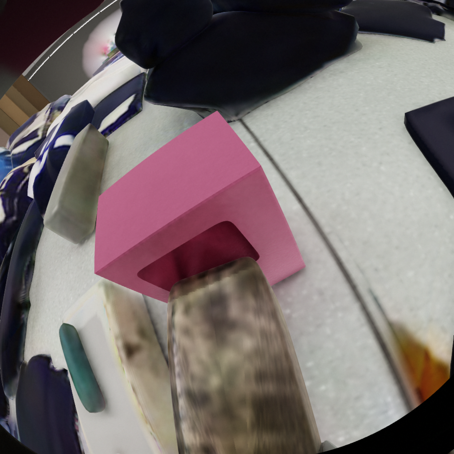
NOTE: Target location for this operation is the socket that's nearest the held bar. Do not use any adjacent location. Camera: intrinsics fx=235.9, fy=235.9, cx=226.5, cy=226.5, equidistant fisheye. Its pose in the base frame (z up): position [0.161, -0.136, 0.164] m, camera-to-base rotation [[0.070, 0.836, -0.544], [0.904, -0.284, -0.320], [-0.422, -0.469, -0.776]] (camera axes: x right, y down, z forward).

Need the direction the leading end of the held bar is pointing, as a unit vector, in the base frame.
[-0.97, -0.18, -0.15]
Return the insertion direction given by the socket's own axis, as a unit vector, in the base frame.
[-0.96, -0.27, 0.00]
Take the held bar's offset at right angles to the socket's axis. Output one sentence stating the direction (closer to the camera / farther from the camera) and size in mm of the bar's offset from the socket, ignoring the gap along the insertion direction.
The bar is 17 mm farther from the camera.
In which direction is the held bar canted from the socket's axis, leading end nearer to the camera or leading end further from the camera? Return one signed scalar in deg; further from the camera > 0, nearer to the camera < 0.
+6.4
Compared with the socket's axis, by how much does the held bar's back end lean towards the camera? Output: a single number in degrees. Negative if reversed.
+6.4
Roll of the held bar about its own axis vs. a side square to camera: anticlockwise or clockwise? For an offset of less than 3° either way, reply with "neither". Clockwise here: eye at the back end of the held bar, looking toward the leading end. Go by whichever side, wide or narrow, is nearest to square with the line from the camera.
Anticlockwise
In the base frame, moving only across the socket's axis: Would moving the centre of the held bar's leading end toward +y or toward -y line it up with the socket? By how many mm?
1 mm -y
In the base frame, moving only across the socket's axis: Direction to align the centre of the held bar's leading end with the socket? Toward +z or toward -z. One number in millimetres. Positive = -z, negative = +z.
-18
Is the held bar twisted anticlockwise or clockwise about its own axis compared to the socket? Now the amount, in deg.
5.4° clockwise
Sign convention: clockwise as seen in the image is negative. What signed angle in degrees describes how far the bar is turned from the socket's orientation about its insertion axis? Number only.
-5.4
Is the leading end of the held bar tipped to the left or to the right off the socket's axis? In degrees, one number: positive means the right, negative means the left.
+8.2
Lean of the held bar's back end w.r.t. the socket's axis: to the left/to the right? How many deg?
8.2° left
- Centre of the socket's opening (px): [202, 266]
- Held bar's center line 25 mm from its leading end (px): [230, 324]
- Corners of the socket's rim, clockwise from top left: [132, 274], [227, 216], [262, 258], [186, 298]
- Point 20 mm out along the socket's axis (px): [213, 302]
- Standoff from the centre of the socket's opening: 4 mm
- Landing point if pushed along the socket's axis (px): [220, 276]
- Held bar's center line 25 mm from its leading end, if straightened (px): [237, 323]
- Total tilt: 10.3°
